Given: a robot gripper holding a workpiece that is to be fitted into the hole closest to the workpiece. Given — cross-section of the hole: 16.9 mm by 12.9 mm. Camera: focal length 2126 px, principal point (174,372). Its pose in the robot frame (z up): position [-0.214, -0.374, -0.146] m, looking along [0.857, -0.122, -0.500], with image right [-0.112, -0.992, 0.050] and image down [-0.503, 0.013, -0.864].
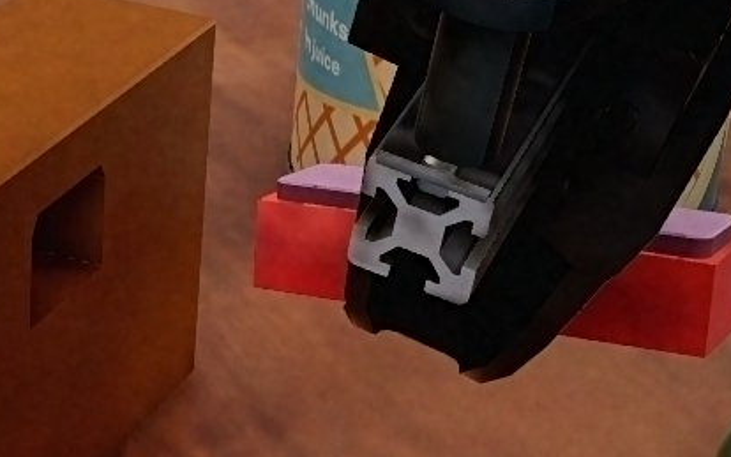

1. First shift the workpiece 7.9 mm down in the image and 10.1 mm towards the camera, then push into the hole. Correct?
No. Tilt the workpiece's tail end 5.1° down in the image and 5.0° away from the camera, pivoting on its leading end. Twist it 12.7° counterclockwise, as seen from its tail end. Then make that move, and slide it straight in.

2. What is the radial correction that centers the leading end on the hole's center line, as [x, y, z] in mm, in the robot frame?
[-10.8, 6.6, -2.2]

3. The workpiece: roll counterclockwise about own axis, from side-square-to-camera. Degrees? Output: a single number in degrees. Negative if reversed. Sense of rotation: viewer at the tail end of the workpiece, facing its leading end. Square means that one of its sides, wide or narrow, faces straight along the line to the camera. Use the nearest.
+12.5

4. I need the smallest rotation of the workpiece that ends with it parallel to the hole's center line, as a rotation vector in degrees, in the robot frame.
[6, -4, 2]
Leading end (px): (285,221)
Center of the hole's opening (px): (68,244)
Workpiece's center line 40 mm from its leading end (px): (652,273)
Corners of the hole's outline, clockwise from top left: (32,219), (106,160), (101,266), (29,330)
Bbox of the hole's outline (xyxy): [29, 160, 106, 330]
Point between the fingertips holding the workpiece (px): (491,292)
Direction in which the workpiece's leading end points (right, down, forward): [-0.89, -0.16, 0.42]

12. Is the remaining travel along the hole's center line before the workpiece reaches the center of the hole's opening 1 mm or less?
No
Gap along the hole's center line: 19.6 mm
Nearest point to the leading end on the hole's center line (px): (237,287)
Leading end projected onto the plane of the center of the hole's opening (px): (121,181)
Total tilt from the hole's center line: 7.1°
